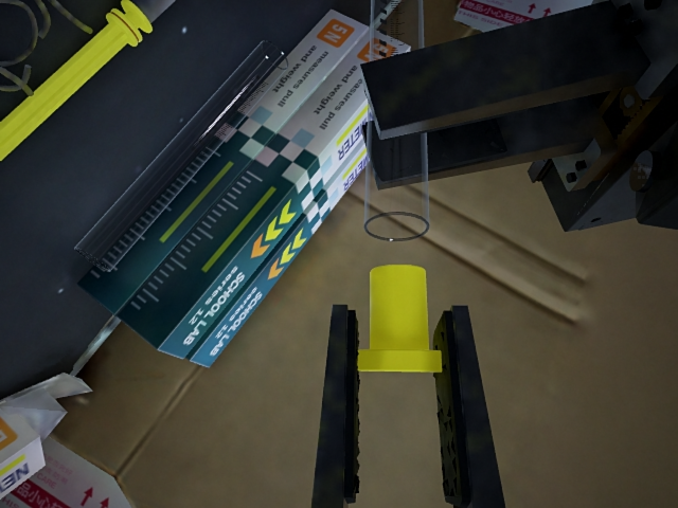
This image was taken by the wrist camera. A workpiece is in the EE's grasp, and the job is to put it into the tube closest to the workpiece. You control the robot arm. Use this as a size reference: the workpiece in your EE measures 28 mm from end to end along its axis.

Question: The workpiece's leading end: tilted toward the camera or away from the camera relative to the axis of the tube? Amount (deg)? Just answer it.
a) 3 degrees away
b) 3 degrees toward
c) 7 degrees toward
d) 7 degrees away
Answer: c
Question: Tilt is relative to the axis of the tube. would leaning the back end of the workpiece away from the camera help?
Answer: no
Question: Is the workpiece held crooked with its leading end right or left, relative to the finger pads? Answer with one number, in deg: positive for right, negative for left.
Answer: 0
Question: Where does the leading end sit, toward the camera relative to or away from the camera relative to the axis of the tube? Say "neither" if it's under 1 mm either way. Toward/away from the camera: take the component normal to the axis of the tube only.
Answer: Away
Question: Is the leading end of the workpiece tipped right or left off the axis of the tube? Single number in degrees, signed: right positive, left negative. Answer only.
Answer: -1
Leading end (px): (397, 270)
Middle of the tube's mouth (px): (396, 228)
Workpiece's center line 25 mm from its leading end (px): (399, 358)
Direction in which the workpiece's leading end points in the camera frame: [0.01, -0.97, 0.26]
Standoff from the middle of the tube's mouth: 11 mm
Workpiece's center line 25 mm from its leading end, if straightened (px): (397, 357)
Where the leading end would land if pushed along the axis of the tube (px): (397, 236)
